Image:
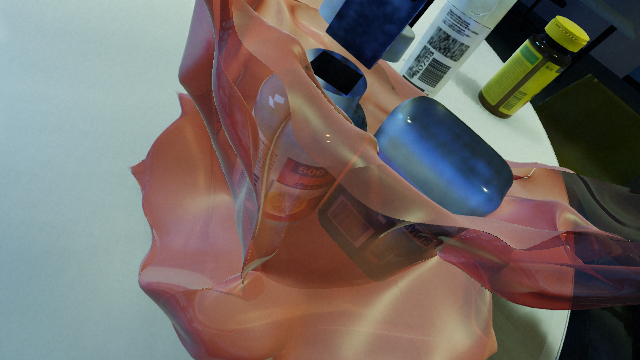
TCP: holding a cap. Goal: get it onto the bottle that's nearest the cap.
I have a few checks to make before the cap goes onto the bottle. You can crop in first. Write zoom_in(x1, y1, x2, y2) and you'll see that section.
zoom_in(270, 0, 440, 170)
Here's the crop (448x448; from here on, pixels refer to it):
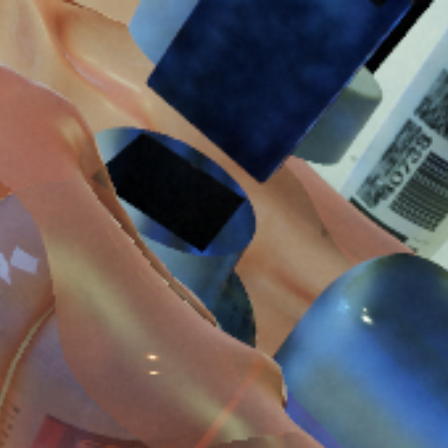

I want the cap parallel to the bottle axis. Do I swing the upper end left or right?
left

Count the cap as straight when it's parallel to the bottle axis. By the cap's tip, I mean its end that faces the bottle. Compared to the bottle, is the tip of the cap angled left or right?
Left.

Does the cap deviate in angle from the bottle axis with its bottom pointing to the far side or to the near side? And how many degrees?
near side, 12 degrees

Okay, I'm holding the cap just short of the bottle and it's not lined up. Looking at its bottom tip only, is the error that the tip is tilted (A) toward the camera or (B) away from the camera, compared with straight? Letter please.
A

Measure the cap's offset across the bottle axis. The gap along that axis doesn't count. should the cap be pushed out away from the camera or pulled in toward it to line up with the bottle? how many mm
pulled in toward the camera, 10 mm
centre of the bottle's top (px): [171, 188]
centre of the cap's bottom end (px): [238, 89]
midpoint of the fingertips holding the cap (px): [244, 119]
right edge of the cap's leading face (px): [341, 157]
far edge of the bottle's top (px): [193, 146]
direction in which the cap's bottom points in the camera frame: [-0.47, 0.67, 0.58]
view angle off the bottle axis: 60 degrees
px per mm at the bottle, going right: 6.2
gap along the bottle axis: 0.015 m
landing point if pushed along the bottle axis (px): [197, 167]
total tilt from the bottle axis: 12 degrees
